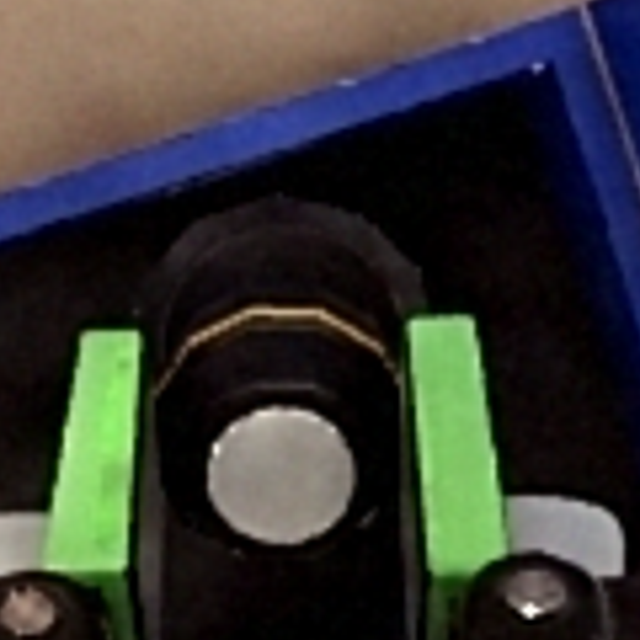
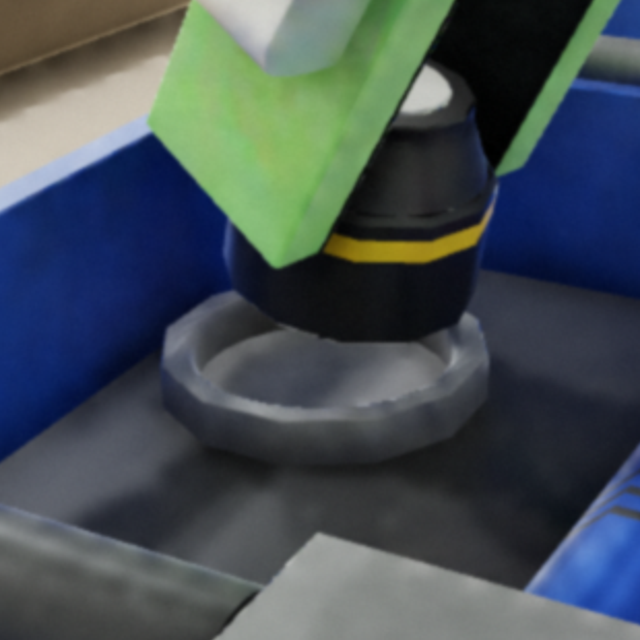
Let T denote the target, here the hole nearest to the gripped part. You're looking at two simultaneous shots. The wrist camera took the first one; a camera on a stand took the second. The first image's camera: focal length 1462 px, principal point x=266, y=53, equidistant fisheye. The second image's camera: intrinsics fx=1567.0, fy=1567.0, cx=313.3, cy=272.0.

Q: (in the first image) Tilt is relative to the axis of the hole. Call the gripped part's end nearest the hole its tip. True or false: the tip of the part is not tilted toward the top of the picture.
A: False

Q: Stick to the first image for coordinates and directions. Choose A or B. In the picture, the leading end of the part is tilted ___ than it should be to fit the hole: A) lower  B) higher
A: B

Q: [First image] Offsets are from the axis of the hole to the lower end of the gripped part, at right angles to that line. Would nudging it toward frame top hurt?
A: No

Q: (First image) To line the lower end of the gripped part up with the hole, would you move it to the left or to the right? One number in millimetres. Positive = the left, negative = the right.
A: 0

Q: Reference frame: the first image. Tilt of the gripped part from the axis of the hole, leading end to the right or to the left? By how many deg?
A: Left, 1°
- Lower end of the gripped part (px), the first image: x=281, y=396
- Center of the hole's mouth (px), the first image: x=283, y=351
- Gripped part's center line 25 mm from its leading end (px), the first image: x=281, y=478
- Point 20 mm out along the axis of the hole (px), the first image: x=279, y=371
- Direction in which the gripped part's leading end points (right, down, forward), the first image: [0.01, -0.11, 0.99]
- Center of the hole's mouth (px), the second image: x=323, y=341
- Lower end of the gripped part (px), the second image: x=348, y=277
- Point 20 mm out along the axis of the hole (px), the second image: x=320, y=183
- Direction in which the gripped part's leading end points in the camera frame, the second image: [-0.13, 0.84, 0.53]
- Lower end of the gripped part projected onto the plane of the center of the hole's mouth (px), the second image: x=349, y=352
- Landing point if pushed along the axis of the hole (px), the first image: x=283, y=385
